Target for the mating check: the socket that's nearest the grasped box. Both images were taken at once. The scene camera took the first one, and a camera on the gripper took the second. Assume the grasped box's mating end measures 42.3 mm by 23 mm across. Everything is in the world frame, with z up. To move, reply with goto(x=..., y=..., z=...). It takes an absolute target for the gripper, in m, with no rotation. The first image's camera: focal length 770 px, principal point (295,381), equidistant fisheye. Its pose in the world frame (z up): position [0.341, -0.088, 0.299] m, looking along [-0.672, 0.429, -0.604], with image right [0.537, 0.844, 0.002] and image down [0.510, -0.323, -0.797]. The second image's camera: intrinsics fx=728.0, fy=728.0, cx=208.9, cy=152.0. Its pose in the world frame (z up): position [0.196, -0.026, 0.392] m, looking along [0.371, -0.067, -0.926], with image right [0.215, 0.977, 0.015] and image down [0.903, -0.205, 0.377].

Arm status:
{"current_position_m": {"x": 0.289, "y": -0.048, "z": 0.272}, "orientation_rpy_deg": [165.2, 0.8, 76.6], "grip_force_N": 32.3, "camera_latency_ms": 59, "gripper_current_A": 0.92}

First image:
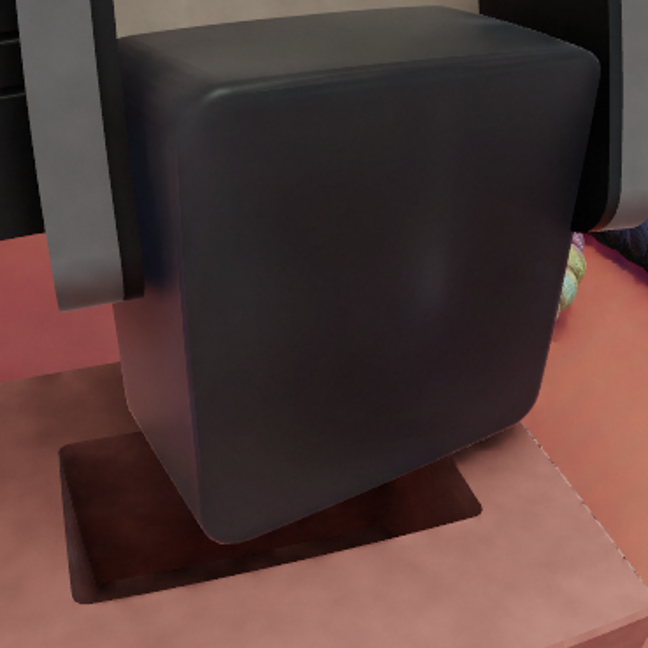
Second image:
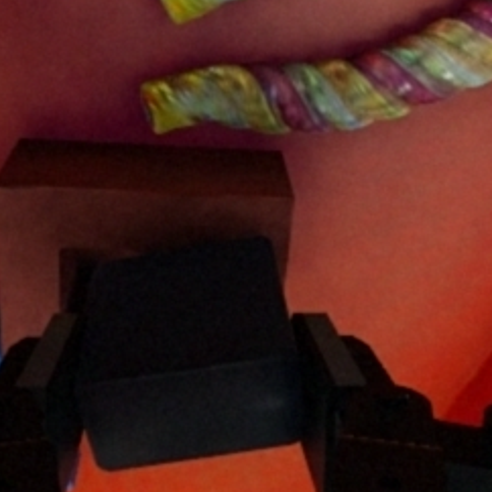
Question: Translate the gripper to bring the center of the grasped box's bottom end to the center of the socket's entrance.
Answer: goto(x=0.290, y=-0.059, z=0.270)
